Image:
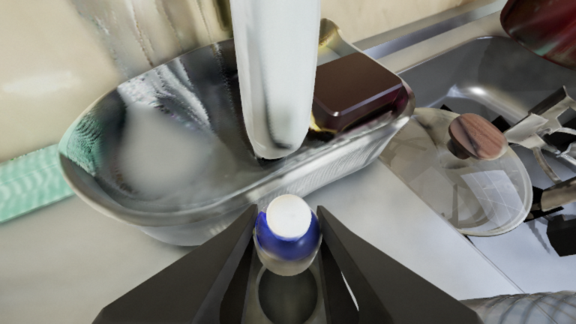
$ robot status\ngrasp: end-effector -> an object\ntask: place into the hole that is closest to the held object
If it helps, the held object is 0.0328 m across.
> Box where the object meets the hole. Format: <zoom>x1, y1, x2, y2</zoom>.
<zoom>200, 94, 430, 324</zoom>
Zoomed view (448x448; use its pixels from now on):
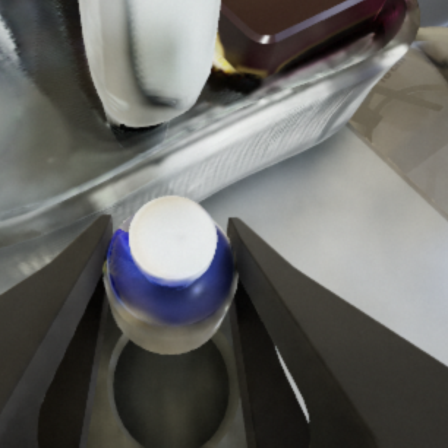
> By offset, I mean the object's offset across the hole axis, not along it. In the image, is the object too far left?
Yes
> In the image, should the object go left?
No
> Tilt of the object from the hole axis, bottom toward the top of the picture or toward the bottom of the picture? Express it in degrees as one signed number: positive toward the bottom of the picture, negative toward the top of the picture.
4
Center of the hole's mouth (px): (174, 377)
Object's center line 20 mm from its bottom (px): (172, 259)
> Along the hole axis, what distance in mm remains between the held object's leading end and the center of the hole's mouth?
Can't tell exactly when looking along the axis: about 13 to 28 mm. A side view would settle it.
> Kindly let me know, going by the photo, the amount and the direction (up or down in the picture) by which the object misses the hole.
Up, 19.7 mm
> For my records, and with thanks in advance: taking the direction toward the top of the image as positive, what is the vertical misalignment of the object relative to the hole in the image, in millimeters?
+19.7 mm
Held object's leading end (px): (168, 287)
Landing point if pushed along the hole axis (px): (166, 303)
